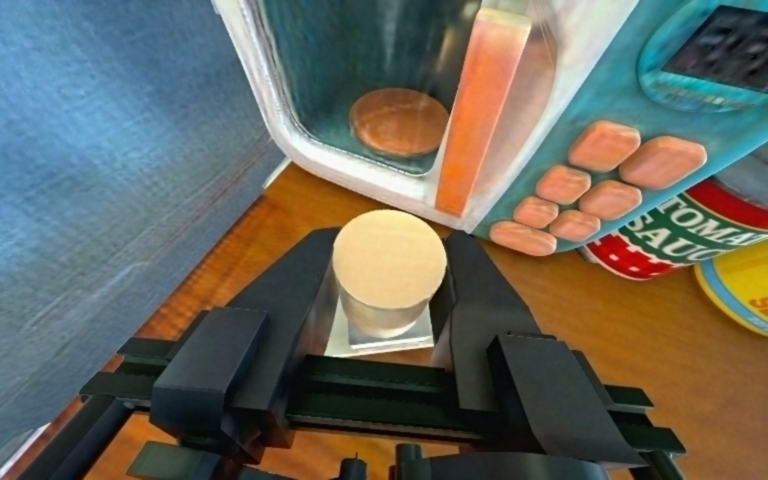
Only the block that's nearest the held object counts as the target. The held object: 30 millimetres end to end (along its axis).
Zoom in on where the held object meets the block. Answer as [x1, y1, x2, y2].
[280, 200, 480, 400]
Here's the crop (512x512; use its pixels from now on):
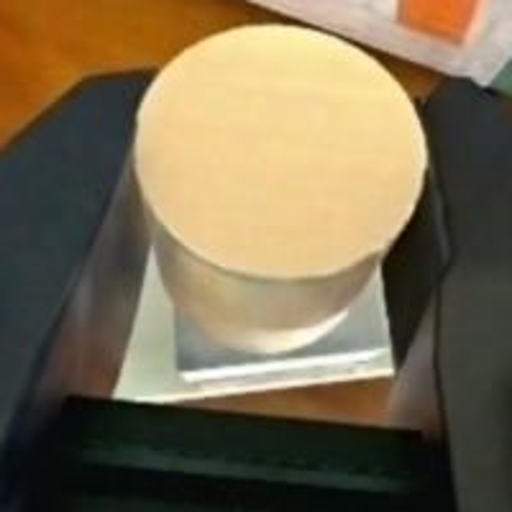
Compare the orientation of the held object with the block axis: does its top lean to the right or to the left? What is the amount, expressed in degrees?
1° right
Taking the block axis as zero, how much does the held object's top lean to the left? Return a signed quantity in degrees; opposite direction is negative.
-1
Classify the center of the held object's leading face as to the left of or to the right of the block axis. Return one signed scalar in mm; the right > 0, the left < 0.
-2
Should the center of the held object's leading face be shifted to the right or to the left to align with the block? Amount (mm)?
2 mm right
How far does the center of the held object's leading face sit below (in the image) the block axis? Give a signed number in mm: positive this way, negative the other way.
0
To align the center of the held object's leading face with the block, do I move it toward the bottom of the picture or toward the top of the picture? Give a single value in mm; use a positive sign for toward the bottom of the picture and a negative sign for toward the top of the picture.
0
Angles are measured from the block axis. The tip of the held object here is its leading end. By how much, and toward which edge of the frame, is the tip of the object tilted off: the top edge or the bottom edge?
5° toward the bottom edge
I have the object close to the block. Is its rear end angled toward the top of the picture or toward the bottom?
Top
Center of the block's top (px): (273, 256)
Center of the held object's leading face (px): (262, 243)
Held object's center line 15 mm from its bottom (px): (270, 197)
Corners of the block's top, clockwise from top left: (167, 174), (355, 158), (393, 349), (174, 374)
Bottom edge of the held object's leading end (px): (262, 354)
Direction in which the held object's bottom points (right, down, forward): [-0.07, 0.56, 0.83]
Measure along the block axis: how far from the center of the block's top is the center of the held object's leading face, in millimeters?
Unclear from nearly end-on: about 2 to 13 mm. A side view would settle it.
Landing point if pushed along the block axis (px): (260, 256)
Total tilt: 5°
